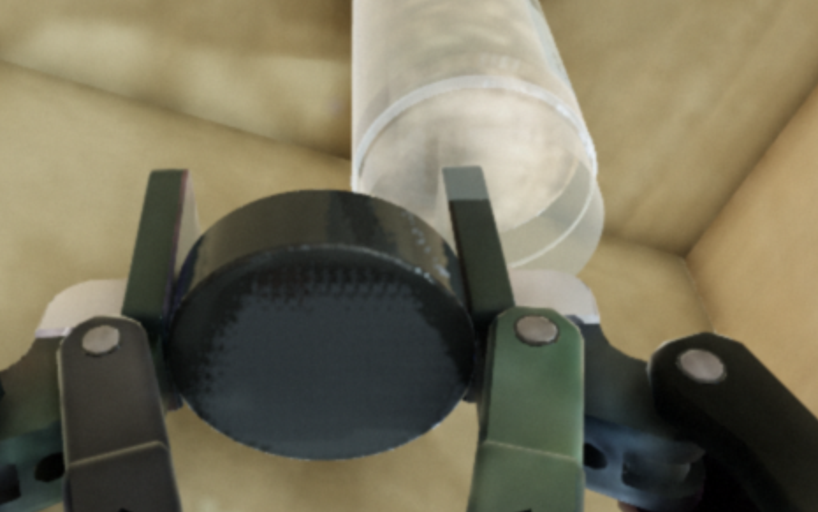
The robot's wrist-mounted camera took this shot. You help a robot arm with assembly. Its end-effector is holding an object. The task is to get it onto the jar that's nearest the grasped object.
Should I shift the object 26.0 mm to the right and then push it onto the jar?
Yes. It's already straight, so go ahead.
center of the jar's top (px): (480, 229)
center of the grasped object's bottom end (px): (321, 303)
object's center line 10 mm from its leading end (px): (320, 352)
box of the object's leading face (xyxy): [177, 188, 466, 400]
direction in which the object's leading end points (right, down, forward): [0.02, -0.57, 0.82]
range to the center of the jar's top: 15.0 cm
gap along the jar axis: 13.8 mm
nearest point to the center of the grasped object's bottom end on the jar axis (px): (492, 288)
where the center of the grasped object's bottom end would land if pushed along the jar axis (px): (323, 244)
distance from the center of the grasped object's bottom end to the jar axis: 26.0 mm
